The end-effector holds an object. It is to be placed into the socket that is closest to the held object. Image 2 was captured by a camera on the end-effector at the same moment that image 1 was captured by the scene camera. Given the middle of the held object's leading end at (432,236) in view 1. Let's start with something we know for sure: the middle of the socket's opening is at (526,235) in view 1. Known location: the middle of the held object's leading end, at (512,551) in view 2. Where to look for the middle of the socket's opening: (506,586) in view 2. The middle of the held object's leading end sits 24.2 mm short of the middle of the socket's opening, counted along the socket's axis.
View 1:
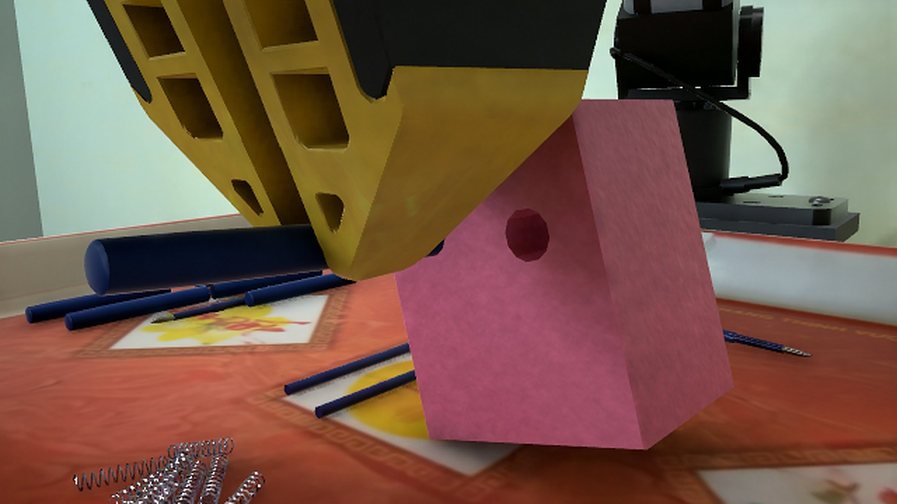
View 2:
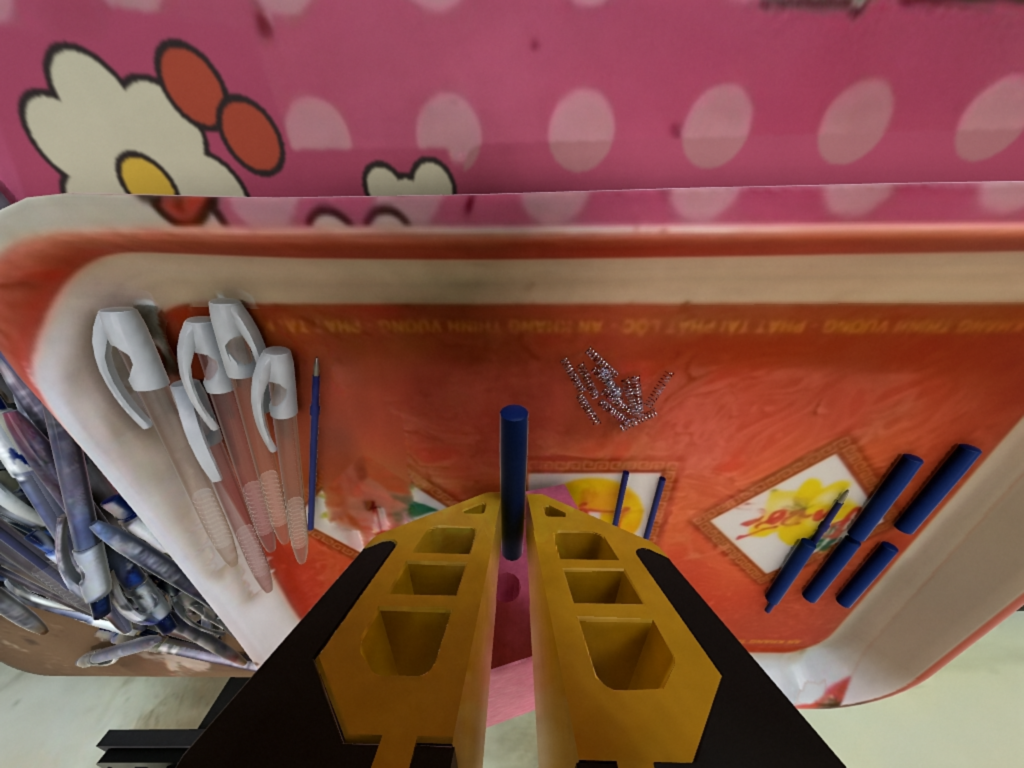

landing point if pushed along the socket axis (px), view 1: (518,219)
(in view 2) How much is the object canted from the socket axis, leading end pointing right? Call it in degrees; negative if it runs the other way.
0
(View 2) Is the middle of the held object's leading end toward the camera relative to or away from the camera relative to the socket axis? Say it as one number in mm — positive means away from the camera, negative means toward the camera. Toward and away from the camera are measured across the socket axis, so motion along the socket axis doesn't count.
-2.8
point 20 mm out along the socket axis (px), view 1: (457,250)
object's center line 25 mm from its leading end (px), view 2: (512,498)
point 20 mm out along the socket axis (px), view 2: (506,551)
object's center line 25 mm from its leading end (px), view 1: (310,247)
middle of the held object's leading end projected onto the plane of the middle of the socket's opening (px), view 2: (511,595)
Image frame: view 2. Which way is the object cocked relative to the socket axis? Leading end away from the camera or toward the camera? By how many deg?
away, 4°
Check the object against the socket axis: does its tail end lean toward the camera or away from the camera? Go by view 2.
toward
